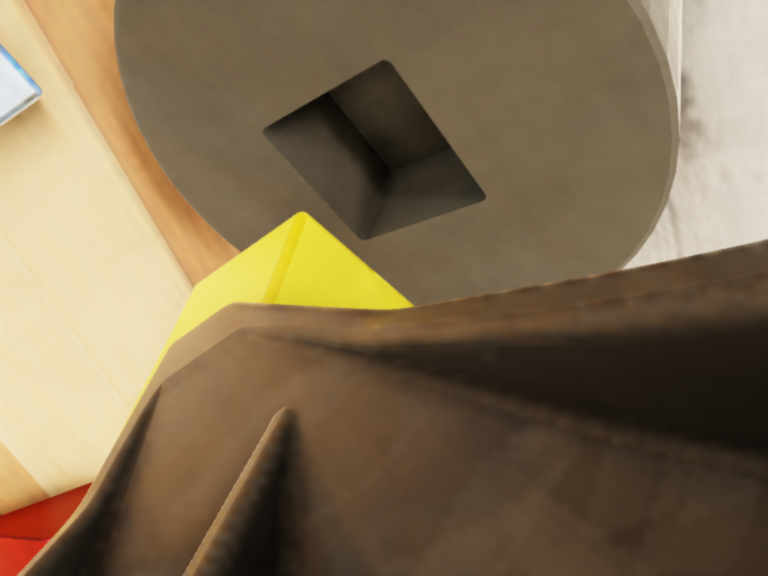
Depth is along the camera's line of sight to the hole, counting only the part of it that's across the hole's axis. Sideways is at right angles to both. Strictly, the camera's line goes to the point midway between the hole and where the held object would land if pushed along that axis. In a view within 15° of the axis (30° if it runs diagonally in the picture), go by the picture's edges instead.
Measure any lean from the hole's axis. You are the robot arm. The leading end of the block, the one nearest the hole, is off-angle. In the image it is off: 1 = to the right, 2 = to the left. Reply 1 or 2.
2

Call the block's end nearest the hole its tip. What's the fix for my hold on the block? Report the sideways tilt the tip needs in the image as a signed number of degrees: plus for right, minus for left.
5°

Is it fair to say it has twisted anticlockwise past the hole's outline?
Yes

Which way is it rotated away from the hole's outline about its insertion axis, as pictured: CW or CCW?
CCW

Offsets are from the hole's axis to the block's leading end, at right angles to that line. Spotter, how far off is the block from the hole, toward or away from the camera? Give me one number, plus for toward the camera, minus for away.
-10 mm

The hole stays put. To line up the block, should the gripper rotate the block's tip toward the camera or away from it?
Rotate the tip 8° toward the camera.

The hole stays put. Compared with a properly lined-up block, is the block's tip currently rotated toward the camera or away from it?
The tip is rotated 8° away from the camera.
